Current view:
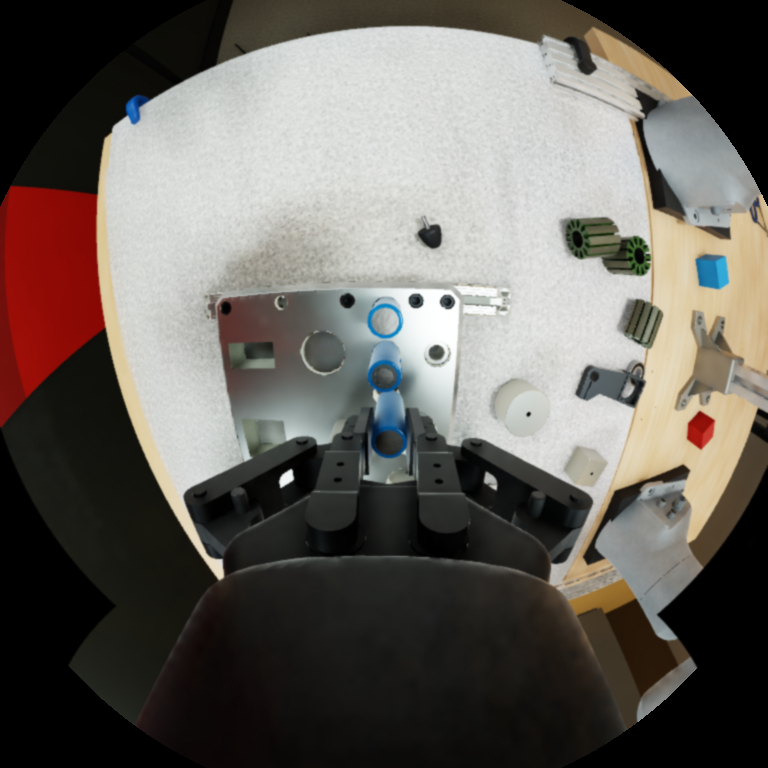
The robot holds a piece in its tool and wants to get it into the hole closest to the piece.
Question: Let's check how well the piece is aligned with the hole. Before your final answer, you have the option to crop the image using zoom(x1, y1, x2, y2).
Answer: zoom(330, 370, 450, 490)
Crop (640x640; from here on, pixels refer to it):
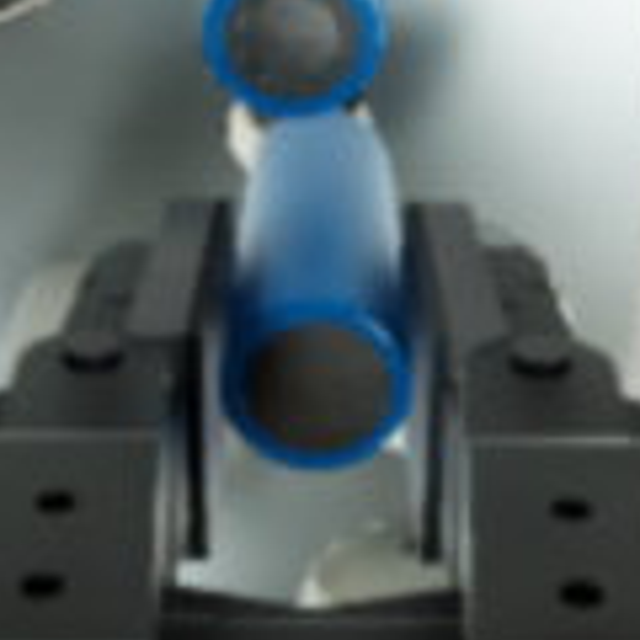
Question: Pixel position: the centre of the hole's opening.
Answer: (298, 131)
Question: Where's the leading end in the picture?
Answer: (320, 170)
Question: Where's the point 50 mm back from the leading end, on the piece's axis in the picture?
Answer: (316, 329)
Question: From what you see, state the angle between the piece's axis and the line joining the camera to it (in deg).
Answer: 19°
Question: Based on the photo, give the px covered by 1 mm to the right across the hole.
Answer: 7.4
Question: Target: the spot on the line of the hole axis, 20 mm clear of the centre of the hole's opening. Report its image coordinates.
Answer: (296, 192)
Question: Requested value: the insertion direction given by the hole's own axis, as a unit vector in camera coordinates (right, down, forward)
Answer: [0.02, -0.34, 0.94]
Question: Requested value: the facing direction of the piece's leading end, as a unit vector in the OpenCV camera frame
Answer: [0.03, -0.26, 0.96]
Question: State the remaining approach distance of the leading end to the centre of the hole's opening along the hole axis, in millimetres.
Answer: 6.8 mm
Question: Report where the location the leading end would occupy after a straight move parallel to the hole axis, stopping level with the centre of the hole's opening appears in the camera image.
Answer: (320, 150)
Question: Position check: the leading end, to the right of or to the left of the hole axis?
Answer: Right
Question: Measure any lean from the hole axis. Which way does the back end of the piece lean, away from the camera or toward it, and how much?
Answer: Toward the camera, 5 degrees.
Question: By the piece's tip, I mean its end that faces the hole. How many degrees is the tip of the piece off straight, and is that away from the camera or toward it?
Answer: 5°, away from the camera
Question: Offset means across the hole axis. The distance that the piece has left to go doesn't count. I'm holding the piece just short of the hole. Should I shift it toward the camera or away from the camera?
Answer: I should shift it toward the camera.
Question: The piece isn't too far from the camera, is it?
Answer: Yes, it is.
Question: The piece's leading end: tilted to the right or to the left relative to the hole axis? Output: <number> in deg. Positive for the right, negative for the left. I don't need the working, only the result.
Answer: 1
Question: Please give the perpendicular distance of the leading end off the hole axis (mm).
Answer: 4.0 mm
